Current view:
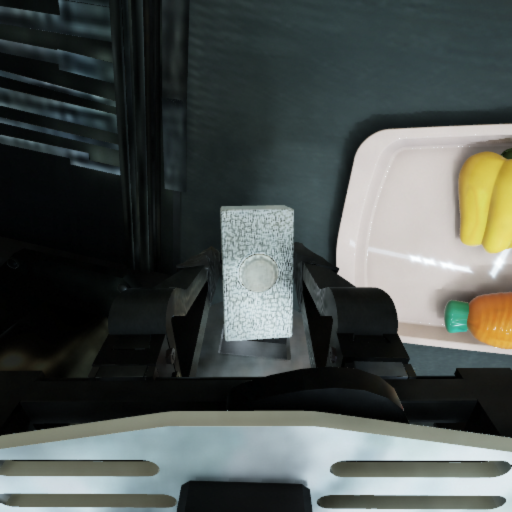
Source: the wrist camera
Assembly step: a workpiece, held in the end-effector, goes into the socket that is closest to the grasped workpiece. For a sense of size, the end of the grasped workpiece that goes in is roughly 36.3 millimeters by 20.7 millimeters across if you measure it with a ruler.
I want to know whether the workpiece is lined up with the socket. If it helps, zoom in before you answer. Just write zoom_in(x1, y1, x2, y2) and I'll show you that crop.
zoom_in(100, 150, 320, 370)
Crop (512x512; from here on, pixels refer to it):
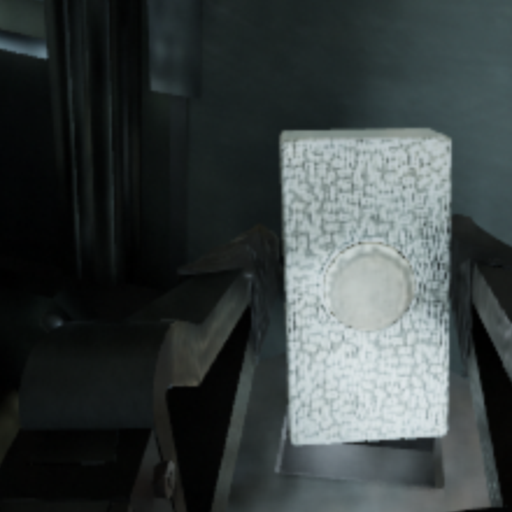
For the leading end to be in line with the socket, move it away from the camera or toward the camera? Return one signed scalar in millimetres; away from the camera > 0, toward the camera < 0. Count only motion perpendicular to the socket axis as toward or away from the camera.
0.5
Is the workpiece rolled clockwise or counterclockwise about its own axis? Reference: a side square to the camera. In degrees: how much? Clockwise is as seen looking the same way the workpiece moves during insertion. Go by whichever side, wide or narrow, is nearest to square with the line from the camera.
counterclockwise, 7°
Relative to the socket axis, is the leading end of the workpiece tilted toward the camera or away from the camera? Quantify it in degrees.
toward, 15°
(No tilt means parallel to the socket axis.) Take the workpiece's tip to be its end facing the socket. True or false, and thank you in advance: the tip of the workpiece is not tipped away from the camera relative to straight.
True
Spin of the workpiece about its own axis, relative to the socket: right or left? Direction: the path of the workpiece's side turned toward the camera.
right
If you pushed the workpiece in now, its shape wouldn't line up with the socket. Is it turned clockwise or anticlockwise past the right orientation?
It's turned anticlockwise past it.
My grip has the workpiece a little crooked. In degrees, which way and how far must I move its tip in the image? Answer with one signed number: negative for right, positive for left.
7°
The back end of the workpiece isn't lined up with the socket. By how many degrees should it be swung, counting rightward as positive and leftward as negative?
+7°
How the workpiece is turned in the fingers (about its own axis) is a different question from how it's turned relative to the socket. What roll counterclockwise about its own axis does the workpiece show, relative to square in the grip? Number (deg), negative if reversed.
8
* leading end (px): (364, 421)
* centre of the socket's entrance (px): (361, 443)
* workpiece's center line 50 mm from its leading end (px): (363, 218)
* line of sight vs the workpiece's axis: 63°
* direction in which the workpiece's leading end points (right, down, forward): [0.01, 0.97, 0.23]
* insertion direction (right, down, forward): [-0.10, 0.87, 0.48]
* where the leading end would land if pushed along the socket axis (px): (361, 445)
